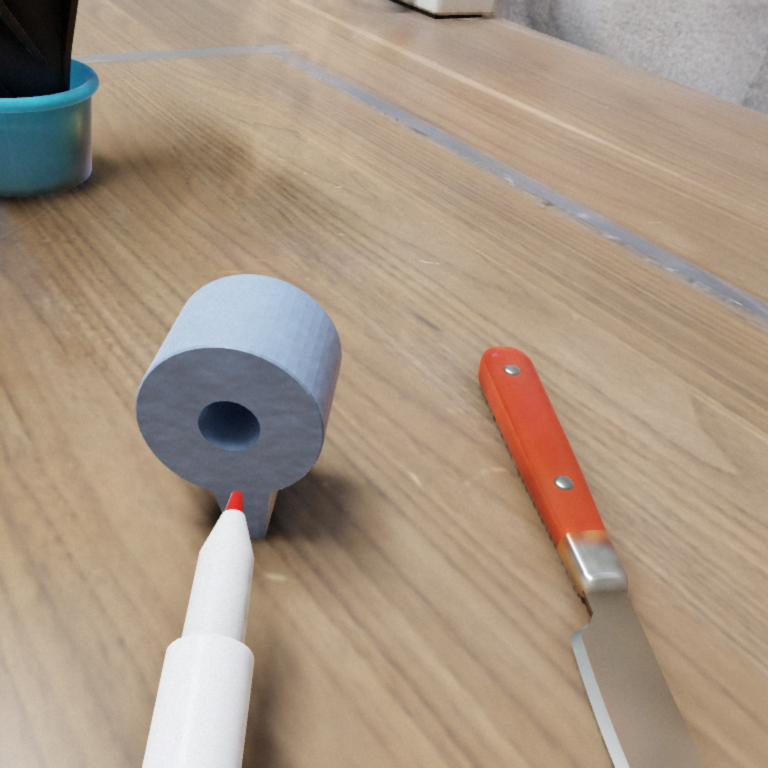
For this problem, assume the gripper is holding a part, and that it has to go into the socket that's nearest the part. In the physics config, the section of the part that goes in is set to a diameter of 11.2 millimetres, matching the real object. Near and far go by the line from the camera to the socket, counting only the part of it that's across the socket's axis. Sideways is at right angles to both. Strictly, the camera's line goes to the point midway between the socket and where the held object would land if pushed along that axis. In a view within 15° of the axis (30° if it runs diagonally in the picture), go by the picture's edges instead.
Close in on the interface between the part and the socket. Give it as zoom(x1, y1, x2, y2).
zoom(120, 310, 440, 630)
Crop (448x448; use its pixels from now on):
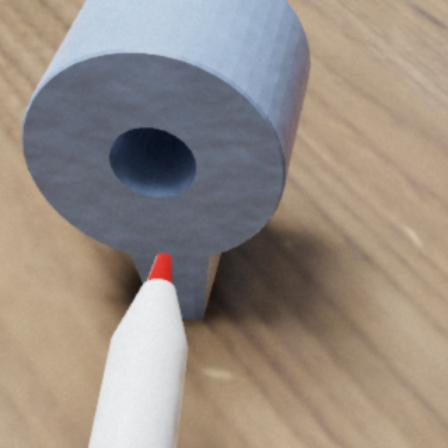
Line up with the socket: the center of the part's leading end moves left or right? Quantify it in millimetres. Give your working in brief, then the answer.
Leading end at (164, 252), socket at (152, 163)
Gap along the axis ≈ 17.3 mm
Pushed straight in, it lands at (188, 182)
Its miss has a component of 40.0 px right
Scale that way ≈ 6.1 px/mm
Offset = 40.0 / 6.1 = 6.6 mm
So: 6.6 mm left
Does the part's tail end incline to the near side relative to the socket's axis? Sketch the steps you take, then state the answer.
If it were straight, the part would be seen about 45° from end-on
It's seen about 51° from end-on
Its tail end leans 51 - 45 = 6° to the far side, so its leading end points to the near side
So: no
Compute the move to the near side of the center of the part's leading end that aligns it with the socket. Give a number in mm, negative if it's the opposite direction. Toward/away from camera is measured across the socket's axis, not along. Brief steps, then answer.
Leading end at (164, 252), socket at (152, 163)
Gap along the axis ≈ 17.3 mm
Pushed straight in, it lands at (188, 182)
Its miss has a component of 6.6 px to the far side
Scale that way ≈ 4.57 px/mm
Offset = 6.6 / 4.57 = 1.4 mm
So: 1.4
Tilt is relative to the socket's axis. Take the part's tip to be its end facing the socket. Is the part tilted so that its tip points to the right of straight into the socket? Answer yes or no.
no
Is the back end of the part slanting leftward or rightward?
It slants rightward.
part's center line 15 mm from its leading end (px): (151, 333)
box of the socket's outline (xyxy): [108, 127, 196, 197]
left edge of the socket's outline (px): (110, 148)
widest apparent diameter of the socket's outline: 90 px
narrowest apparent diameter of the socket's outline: 67 px
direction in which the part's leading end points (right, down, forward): [0.00, -0.69, 0.73]
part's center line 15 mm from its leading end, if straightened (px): (140, 324)
